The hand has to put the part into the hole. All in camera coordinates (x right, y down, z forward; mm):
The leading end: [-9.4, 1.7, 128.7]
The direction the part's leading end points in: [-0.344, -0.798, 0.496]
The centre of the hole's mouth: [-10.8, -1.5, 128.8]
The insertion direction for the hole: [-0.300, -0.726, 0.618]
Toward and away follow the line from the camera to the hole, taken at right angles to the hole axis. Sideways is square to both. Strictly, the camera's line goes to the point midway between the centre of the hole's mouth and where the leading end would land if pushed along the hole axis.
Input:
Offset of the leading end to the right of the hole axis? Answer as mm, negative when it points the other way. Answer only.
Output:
0
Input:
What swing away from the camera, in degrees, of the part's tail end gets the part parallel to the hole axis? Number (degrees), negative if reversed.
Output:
-8
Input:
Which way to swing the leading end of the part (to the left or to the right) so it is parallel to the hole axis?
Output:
right
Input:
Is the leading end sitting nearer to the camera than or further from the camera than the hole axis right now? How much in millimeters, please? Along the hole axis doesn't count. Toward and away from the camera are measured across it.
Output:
further, 2 mm
